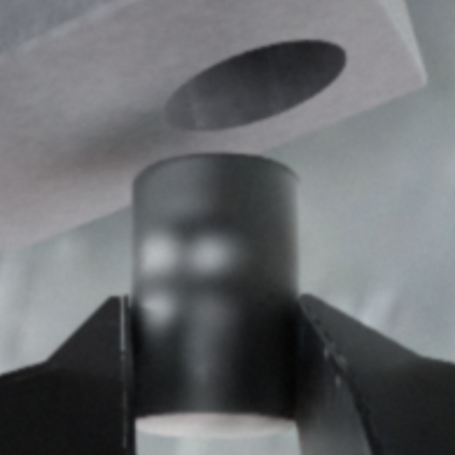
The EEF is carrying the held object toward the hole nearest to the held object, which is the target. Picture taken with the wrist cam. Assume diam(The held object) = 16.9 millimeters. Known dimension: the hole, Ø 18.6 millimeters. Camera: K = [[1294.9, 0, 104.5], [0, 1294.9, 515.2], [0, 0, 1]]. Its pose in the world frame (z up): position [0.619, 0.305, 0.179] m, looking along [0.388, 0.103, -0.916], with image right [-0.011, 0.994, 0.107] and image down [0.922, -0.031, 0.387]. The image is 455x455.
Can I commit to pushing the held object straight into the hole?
Not yet. Tilt the held object's back end 15 degrees to the right, pivoting on its leading end. Shift the held object 6 mm to the right and 2 mm toward the viewer. Then push it straight in.
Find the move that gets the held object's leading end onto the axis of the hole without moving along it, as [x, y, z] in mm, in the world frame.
[-2.6, 5.2, 2.3]
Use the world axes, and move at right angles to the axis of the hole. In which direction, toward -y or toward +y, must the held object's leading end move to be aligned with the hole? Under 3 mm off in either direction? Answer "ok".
+y
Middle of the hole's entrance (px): (254, 88)
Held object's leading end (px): (216, 180)
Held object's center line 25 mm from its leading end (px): (213, 425)
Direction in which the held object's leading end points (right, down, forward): [0.02, -1.00, 0.07]
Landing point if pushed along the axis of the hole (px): (197, 112)
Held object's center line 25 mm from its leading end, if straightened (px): (280, 417)
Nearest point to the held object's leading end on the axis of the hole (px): (273, 156)
